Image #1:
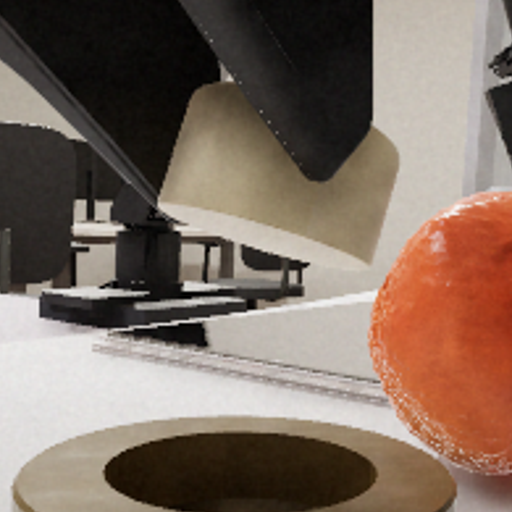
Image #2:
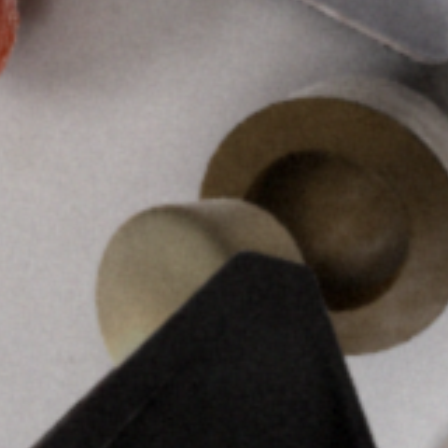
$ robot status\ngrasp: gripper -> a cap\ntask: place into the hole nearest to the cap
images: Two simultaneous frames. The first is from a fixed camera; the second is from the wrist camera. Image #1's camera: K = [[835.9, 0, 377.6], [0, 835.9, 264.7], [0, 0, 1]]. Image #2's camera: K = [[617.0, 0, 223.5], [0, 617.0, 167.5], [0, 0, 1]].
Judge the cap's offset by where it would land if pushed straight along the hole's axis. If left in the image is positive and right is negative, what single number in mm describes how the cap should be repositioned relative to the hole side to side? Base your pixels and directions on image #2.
-7 mm
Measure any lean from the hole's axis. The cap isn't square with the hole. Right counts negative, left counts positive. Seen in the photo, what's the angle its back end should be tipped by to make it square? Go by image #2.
-11°
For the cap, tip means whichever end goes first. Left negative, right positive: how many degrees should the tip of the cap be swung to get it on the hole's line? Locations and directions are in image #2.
-11°
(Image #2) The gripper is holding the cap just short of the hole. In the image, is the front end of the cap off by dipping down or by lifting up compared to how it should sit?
down
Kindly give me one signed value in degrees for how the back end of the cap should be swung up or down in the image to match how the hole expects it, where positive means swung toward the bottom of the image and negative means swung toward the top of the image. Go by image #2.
+12°
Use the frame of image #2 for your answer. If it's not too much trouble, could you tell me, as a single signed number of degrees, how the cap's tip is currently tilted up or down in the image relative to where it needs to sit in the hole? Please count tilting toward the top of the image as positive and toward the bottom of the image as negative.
-12°
